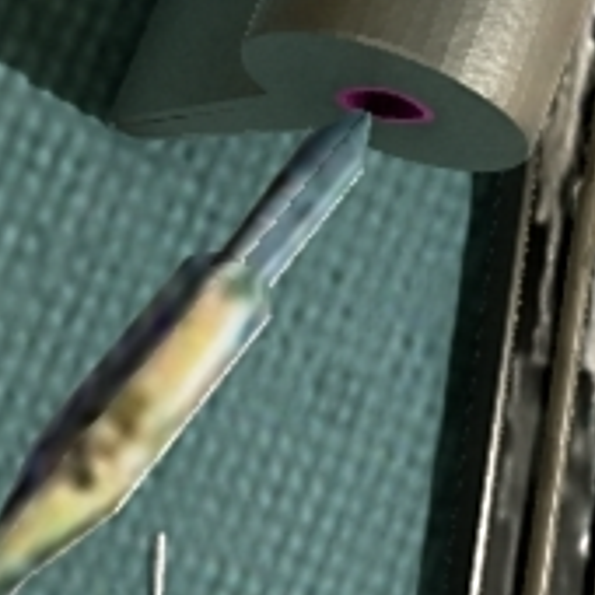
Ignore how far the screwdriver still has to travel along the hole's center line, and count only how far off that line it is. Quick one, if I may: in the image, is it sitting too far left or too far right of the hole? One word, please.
left
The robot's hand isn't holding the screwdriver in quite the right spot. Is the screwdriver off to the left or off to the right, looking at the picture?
It's off to the left.
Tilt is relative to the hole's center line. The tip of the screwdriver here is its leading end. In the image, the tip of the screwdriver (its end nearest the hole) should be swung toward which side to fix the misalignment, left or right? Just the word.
left
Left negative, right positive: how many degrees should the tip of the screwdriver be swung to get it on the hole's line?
-15°
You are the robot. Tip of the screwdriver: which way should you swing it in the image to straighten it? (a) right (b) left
b
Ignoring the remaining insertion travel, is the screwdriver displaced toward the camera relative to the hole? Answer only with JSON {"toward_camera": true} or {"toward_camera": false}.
{"toward_camera": true}
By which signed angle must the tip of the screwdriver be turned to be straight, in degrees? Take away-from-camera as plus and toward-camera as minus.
+3°
